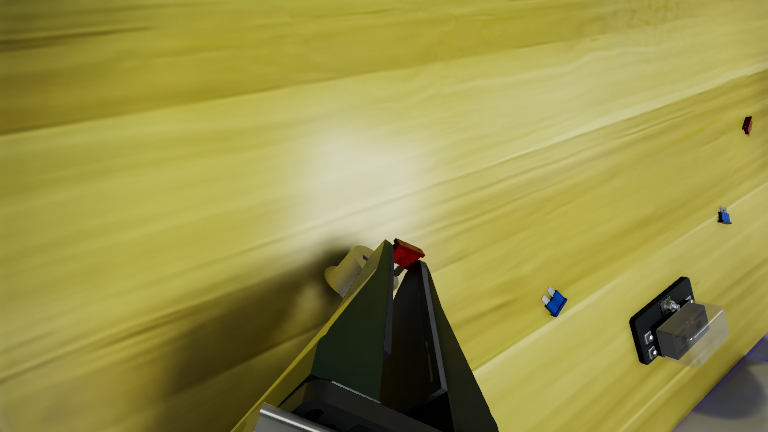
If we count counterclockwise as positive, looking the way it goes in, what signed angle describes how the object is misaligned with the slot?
21°
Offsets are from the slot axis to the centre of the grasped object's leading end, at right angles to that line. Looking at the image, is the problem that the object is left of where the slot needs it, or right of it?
It's right of it.
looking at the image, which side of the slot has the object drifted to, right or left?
right
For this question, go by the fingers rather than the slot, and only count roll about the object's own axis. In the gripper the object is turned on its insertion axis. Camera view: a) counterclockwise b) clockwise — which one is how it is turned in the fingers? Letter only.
a
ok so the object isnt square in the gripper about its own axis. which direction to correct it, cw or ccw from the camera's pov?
cw
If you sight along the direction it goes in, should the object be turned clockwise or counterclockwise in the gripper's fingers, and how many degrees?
Clockwise, 21 degrees
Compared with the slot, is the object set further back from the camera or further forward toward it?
Further forward
